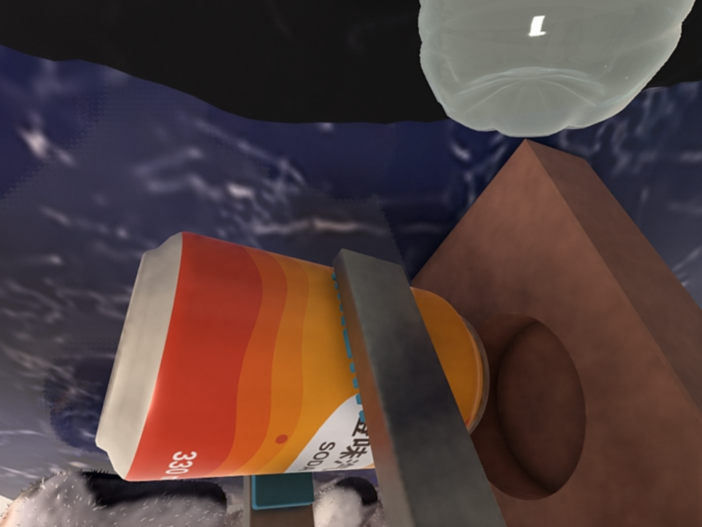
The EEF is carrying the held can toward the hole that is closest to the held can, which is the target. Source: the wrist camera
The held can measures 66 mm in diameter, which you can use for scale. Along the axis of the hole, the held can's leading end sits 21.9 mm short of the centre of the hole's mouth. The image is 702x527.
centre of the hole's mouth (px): (506, 398)
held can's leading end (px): (436, 374)
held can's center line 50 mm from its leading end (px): (332, 363)
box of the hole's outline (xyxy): [455, 312, 585, 499]
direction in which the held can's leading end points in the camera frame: [0.85, 0.22, 0.49]
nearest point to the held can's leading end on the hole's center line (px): (459, 394)
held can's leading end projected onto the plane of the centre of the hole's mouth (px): (479, 378)

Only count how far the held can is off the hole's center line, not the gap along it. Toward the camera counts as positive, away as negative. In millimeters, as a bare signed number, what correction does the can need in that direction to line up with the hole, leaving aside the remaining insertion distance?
16

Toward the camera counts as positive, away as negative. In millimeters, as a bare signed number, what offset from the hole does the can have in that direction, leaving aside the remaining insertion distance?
-16

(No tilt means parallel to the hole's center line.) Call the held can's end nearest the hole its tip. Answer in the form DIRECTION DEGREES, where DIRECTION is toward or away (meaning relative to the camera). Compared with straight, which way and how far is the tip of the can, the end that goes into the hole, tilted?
away 12

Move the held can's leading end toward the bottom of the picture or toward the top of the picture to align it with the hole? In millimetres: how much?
down, 7 mm

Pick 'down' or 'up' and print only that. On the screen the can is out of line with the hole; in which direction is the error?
up
